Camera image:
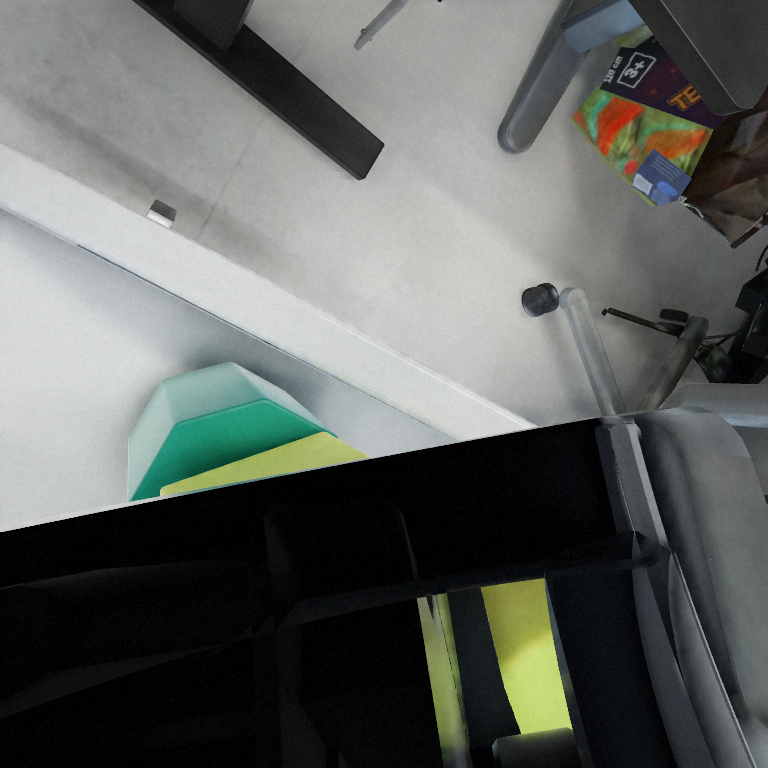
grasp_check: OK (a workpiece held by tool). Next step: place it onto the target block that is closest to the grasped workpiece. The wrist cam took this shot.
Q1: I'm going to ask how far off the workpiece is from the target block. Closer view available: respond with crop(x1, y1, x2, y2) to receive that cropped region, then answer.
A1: crop(40, 290, 440, 690)
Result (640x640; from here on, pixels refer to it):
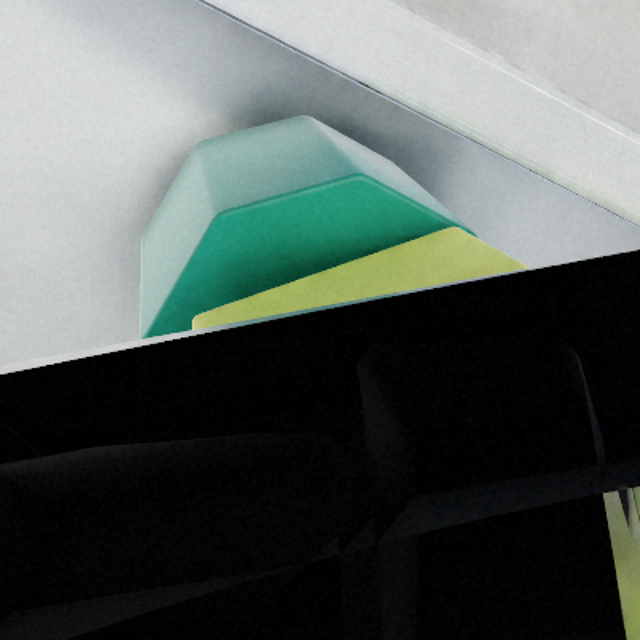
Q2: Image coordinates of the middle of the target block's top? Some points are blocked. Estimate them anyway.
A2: (335, 355)
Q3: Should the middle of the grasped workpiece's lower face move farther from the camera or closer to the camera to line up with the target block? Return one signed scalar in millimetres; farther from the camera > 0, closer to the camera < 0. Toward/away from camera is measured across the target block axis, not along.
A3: -4
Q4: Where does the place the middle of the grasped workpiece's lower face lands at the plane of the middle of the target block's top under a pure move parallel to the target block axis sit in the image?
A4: (355, 380)
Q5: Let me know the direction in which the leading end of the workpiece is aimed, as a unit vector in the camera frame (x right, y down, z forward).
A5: [-0.52, -0.17, 0.83]
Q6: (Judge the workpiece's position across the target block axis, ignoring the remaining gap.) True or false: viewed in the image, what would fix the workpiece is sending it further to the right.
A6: False
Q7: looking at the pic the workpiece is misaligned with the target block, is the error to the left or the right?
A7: to the right
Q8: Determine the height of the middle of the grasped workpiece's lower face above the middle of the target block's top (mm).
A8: 3 mm
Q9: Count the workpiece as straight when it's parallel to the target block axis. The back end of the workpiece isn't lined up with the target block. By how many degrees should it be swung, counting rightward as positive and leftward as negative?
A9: -7.8°
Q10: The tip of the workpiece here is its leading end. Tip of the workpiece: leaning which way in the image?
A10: Left
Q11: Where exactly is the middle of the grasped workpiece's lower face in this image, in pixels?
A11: (360, 390)
